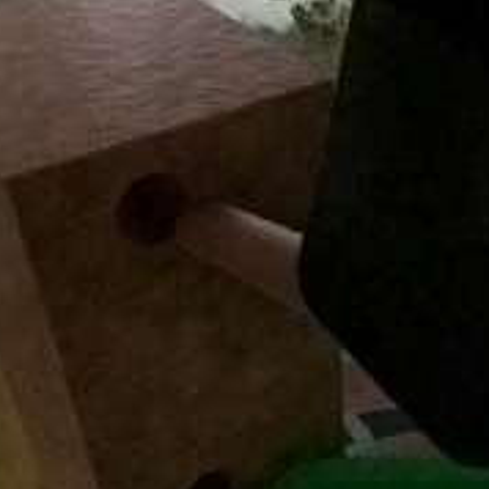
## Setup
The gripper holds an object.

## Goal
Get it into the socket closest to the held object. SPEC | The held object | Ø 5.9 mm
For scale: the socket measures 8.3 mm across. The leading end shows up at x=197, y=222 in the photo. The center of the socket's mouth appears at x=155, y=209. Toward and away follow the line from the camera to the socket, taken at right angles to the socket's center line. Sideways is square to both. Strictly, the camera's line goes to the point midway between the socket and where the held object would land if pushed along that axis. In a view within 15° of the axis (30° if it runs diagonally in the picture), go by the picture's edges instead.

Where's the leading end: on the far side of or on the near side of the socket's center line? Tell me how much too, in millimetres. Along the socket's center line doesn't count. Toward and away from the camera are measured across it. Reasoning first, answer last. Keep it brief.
Leading end at x=197, y=222, socket at x=155, y=209
Gap along the axis ≈ 1.3 mm
Pushed straight in, it lands at x=191, y=216
Its miss has a component of 30.9 px to the far side
Scale that way ≈ 7.75 px/mm
Offset = 30.9 / 7.75 = 4.0 mm
So: Far side, 4.0 mm
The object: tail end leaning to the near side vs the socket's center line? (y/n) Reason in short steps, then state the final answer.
If it were straight, the object would be seen about 40° from end-on
It's seen about 26° from end-on
Its tail end leans 40 - 26 = 14° to the near side, so its leading end points to the far side
So: Yes
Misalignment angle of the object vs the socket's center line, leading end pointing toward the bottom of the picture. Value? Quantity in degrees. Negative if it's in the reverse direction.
7
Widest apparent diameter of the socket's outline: 82 px
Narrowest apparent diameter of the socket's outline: 66 px
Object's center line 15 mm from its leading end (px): x=263, y=254
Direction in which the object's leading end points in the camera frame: [-0.58, -0.25, 0.77]
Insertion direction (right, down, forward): [-0.62, -0.49, 0.62]
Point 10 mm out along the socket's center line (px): x=202, y=254
